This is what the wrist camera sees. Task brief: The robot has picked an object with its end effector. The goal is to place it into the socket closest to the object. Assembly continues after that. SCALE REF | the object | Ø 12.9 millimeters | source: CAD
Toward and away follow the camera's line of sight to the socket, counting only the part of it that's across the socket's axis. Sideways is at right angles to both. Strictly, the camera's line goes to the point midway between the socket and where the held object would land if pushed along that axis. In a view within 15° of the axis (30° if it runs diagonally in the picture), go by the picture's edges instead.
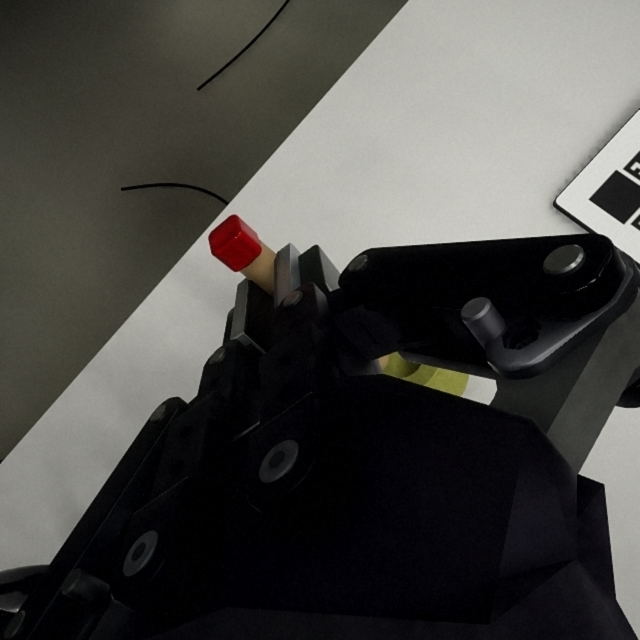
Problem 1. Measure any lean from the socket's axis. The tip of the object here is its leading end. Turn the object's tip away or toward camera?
toward

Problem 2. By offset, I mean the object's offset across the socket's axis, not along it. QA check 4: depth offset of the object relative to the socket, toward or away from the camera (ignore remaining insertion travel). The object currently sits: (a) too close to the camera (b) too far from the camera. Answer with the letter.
a

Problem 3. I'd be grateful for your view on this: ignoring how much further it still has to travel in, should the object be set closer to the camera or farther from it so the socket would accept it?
farther

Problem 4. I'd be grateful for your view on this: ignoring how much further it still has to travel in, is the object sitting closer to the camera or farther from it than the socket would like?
closer

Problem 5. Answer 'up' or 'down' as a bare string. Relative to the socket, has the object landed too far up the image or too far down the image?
down

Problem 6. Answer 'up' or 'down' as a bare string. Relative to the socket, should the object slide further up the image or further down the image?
up

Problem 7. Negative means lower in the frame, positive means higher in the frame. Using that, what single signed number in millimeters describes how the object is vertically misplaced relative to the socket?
-9 mm
